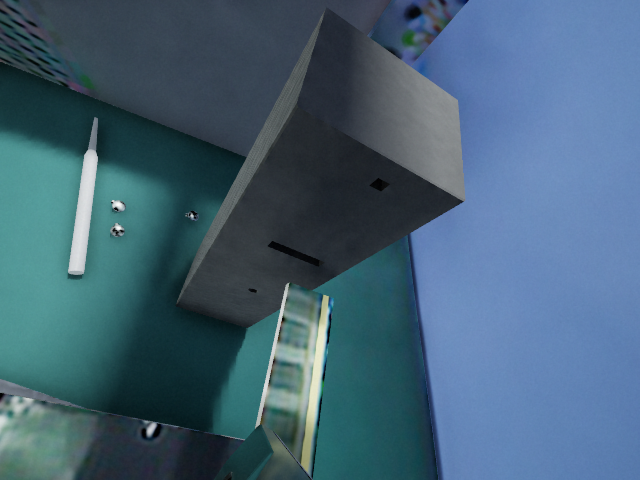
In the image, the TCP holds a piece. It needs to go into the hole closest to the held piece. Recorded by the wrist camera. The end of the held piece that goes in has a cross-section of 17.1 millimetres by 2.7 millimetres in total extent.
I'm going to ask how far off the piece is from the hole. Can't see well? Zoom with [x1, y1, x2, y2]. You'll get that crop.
[160, 200, 440, 480]
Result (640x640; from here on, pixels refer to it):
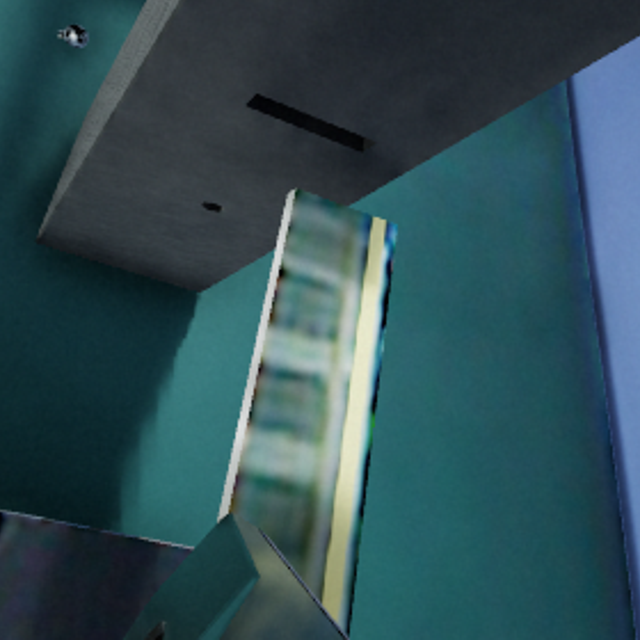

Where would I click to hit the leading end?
x=343, y=209

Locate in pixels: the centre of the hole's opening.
x=311, y=124

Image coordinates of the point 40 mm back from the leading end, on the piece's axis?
x=294, y=519

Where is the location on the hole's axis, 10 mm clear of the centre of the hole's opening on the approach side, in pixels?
x=297, y=188

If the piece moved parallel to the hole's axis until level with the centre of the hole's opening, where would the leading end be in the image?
x=353, y=158

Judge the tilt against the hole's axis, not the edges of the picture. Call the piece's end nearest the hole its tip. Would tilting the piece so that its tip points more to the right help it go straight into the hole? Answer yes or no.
yes

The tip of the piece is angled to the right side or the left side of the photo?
It is angled to the left side.

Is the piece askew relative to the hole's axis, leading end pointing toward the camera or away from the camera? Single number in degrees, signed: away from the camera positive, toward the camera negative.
3.5

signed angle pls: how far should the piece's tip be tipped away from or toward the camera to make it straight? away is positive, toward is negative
-3.5°

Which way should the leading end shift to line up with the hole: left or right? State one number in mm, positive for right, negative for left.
-7

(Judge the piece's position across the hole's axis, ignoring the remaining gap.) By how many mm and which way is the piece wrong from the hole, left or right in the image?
7 mm right

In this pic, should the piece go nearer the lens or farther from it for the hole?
Nearer
